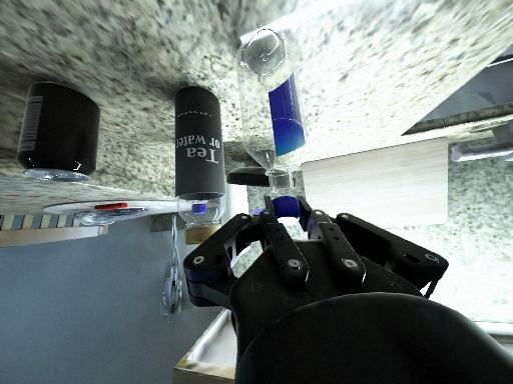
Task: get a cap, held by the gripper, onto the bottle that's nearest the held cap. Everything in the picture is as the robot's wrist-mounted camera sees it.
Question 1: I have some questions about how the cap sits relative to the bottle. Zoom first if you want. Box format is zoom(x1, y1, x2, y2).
zoom(220, 160, 330, 270)
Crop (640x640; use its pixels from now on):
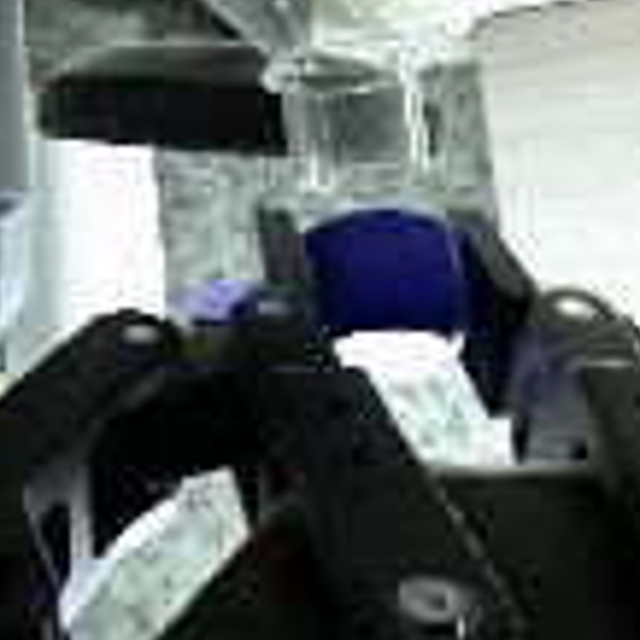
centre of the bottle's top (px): [361, 176]
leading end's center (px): [371, 253]
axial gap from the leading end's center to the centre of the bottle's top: 14.5 mm
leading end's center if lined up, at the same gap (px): [371, 254]
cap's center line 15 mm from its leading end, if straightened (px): [382, 337]
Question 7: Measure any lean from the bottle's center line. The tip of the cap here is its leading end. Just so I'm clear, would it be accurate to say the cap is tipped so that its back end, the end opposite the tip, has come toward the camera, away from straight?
Yes
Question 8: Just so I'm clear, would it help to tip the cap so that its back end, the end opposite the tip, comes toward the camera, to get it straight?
No
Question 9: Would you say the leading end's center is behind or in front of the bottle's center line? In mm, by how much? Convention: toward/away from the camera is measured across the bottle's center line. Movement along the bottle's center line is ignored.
Hard to tell from this view: probably between 14.0 mm in front and 13.0 mm behind. A closer look or another angle would help.
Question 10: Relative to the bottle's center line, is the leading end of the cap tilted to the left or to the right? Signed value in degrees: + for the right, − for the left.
0
